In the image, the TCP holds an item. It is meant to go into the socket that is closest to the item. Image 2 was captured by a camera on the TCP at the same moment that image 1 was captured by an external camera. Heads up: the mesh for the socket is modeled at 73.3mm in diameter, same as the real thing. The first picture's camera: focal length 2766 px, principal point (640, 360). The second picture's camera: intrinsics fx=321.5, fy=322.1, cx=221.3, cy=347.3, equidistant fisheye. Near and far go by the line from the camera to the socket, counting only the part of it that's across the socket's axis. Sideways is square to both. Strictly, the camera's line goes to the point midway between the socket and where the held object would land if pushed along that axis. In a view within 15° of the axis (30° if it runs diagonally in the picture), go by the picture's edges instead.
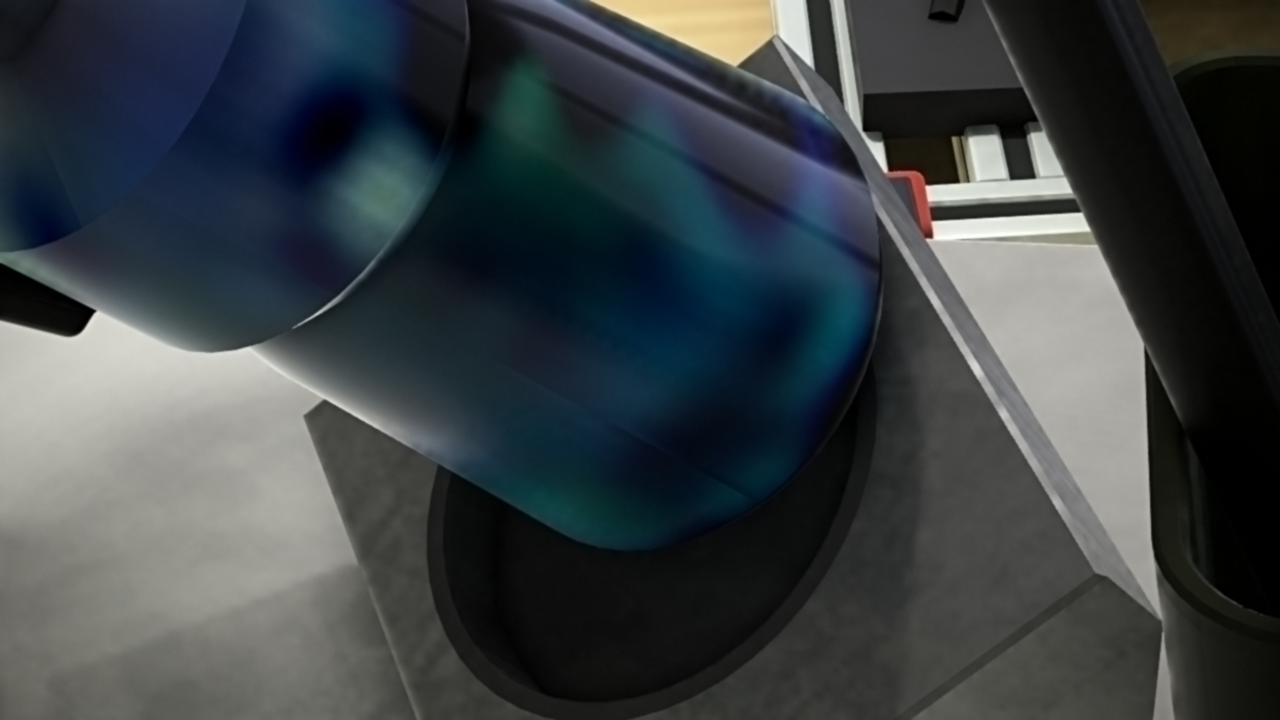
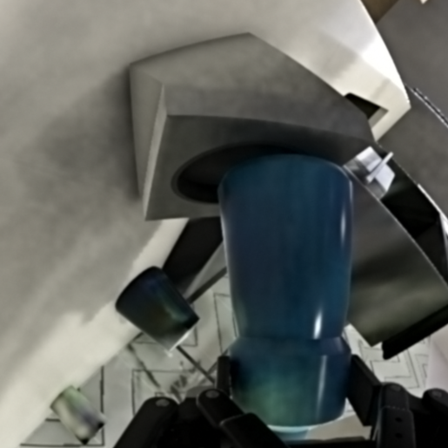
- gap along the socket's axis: 6.5 mm

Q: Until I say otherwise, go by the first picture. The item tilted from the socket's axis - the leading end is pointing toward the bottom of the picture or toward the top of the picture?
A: up

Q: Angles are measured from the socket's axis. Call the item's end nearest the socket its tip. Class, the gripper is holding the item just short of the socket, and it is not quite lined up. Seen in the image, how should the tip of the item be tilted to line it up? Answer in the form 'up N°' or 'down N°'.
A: down 8°
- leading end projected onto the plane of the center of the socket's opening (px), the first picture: (715, 340)
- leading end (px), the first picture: (692, 321)
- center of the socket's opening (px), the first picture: (641, 467)

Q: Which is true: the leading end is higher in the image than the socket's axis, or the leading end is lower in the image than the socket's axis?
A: higher
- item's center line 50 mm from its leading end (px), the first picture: (473, 209)
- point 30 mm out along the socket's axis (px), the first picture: (525, 385)
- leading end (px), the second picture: (285, 181)
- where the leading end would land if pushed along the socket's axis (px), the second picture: (282, 171)
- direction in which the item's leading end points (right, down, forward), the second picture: [-0.02, -0.99, -0.11]
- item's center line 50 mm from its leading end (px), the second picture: (289, 271)
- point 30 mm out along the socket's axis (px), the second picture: (252, 228)
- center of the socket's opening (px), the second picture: (243, 178)

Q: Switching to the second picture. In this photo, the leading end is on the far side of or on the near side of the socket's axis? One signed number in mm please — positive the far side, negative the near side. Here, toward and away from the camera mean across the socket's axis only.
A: -0.3

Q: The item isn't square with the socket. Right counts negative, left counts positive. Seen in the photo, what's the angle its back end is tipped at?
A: 8°

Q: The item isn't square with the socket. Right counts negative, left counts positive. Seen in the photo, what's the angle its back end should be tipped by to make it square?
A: -8°
